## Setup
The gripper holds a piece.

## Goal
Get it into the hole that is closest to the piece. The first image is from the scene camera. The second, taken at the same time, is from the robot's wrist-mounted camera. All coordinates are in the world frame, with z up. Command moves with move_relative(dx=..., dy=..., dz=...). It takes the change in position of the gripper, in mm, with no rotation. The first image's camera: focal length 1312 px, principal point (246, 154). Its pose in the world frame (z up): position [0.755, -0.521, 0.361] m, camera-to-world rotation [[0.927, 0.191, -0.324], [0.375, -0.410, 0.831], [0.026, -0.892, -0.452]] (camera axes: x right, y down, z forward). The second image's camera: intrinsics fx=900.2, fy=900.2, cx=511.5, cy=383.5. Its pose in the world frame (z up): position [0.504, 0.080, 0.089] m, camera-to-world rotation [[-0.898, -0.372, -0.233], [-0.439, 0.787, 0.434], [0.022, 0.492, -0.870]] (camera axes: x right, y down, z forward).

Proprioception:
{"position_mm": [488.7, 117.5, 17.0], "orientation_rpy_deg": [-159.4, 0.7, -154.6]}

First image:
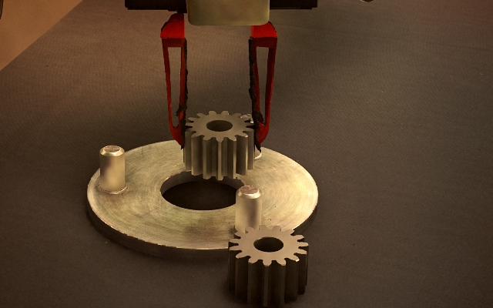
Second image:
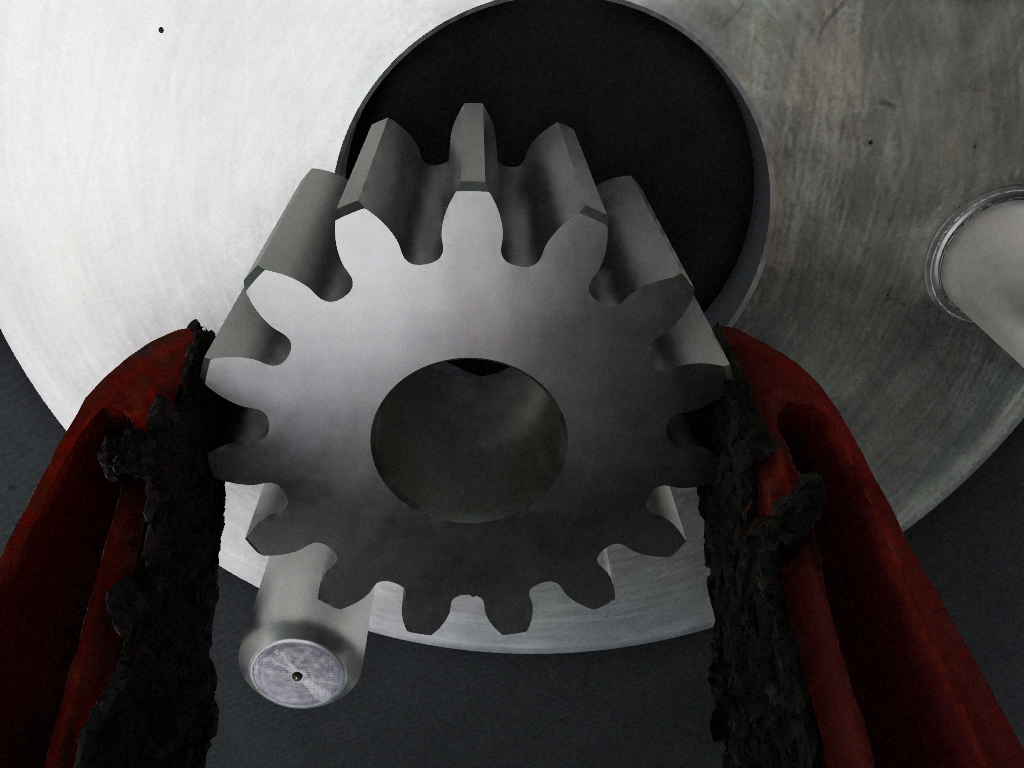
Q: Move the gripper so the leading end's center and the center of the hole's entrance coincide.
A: move_relative(dx=-7.1, dy=-7.1, dz=-15.1)
